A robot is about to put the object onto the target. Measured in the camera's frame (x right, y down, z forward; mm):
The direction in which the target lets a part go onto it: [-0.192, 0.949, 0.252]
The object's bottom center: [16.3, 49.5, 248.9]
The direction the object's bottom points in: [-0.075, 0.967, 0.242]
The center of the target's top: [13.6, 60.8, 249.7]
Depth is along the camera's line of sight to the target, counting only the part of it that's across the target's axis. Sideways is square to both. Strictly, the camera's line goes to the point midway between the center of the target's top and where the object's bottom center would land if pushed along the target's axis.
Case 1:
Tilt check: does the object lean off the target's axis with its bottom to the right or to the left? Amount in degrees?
7 degrees right
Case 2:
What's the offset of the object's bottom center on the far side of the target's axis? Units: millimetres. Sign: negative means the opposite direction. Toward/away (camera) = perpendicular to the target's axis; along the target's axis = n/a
2
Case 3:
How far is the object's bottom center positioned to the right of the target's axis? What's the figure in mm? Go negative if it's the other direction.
0
